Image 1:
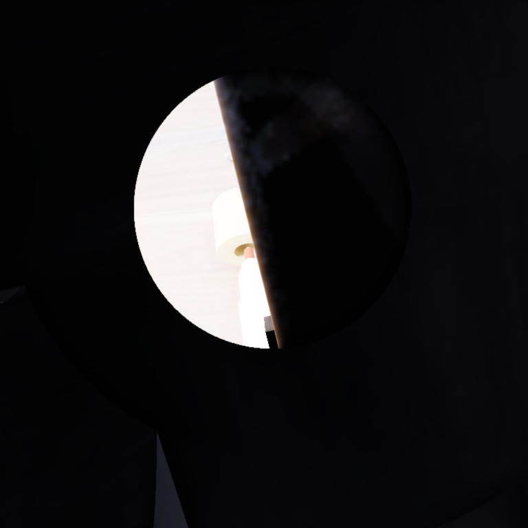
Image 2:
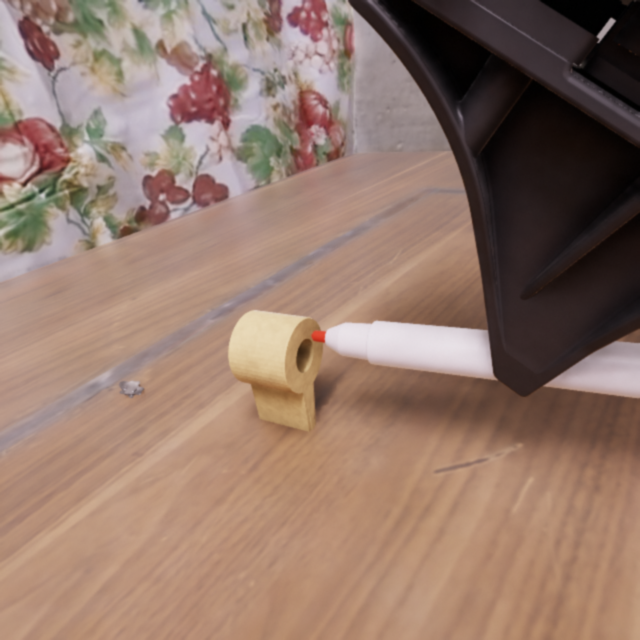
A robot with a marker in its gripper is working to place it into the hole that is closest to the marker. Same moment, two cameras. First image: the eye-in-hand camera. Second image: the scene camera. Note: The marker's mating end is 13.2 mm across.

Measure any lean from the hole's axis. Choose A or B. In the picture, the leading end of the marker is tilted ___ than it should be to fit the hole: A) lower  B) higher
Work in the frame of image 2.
A
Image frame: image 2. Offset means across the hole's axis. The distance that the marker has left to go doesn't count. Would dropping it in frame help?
Yes
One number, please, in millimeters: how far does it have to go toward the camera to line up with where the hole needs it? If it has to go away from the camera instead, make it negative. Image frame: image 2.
-4.3 mm
